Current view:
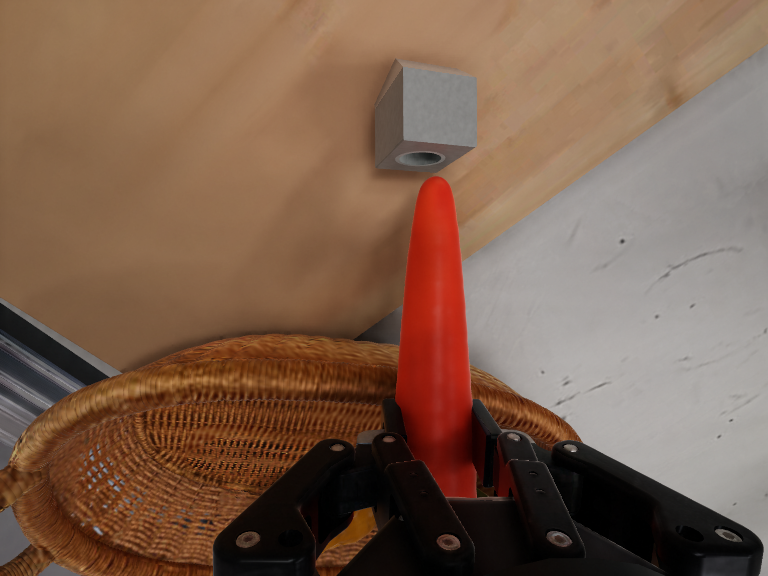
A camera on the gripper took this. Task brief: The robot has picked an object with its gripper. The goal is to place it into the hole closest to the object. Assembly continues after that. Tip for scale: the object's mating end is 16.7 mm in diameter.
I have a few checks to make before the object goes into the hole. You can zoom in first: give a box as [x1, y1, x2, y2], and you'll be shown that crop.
[330, 100, 540, 310]
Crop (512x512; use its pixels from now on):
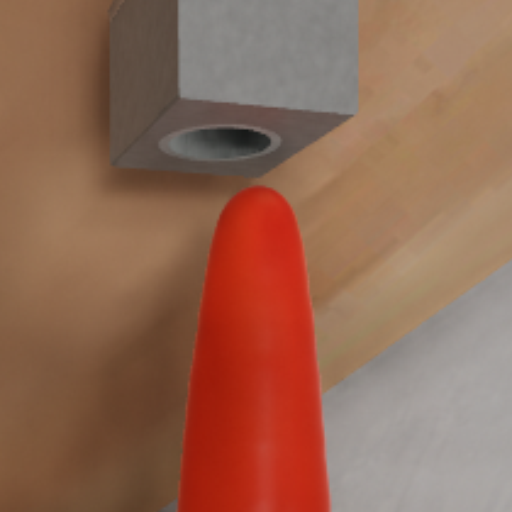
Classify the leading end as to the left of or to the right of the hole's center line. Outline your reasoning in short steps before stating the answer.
Leading end at (256, 186), hole at (219, 144)
Gap along the axis ≈ 8.5 mm
Pushed straight in, it lands at (256, 140)
Its miss has a component of 36.8 px to the right
Scale that way ≈ 5.41 px/mm
Offset = 36.8 / 5.41 = 6.8 mm
Final answer: Right
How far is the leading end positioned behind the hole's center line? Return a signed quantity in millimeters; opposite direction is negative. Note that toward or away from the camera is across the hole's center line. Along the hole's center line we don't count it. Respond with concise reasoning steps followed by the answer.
Leading end at (256, 186), hole at (219, 144)
Gap along the axis ≈ 8.5 mm
Pushed straight in, it lands at (256, 140)
Its miss has a component of 1.9 px toward the viewer
Scale that way ≈ 1.62 px/mm
Offset = 1.9 / 1.62 = 1.2 mm
Final answer: -1.2
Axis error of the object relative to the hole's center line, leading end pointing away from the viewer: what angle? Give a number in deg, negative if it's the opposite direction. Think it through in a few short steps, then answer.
If it were straight, the object would be seen about 75° from end-on
It's seen about 77° from end-on
Its back end leans 77 - 75 = 2° away from the viewer, so its leading end points toward the viewer
Final answer: -2
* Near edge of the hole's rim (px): (218, 127)
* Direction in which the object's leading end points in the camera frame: [-0.02, -1.00, -0.02]
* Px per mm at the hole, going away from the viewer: 1.6
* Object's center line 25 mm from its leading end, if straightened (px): (257, 321)
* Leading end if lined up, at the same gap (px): (220, 189)
